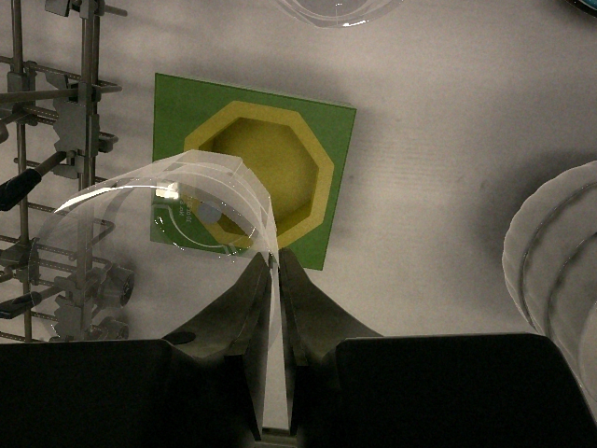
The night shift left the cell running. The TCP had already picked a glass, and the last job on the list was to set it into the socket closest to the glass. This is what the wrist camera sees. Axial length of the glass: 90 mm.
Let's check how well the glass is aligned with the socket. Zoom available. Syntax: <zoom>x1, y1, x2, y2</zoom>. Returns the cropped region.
<zoom>20, 10, 390, 380</zoom>
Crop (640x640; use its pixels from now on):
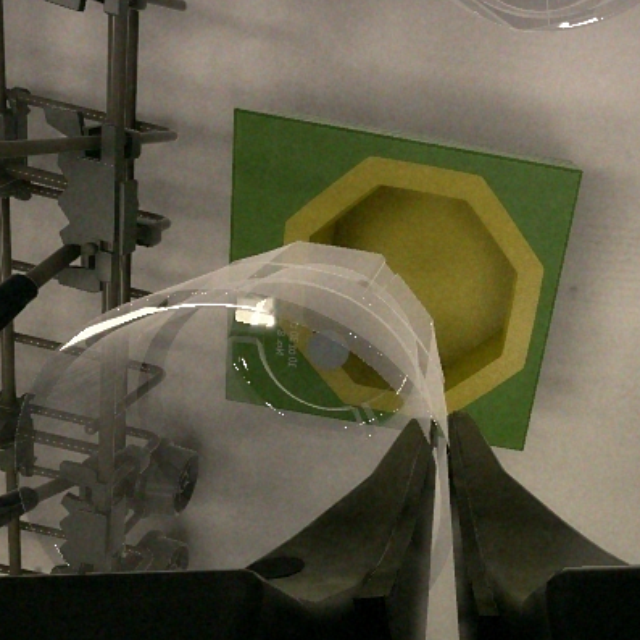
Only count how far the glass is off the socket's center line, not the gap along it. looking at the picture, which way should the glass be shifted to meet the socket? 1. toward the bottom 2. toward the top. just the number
2
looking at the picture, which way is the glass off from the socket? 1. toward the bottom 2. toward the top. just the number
1
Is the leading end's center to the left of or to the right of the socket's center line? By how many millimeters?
Left, 22 mm
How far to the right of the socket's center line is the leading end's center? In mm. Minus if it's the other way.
-22
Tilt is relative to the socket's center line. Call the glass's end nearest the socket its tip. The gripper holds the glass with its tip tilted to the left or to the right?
The tip is tilted to the left.
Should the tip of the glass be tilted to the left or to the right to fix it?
The tip should be tilted to the right.
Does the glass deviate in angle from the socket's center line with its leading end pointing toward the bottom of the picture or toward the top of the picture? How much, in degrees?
Up, 1°
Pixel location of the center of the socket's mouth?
x=408, y=297
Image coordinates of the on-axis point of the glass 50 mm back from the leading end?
x=292, y=411
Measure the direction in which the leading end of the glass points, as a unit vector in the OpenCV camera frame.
[-0.01, -0.38, 0.93]
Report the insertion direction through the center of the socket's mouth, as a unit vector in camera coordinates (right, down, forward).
[0.05, -0.36, 0.93]
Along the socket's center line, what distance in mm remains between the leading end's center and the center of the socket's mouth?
17 mm
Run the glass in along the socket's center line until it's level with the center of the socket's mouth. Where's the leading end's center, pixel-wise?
x=344, y=327
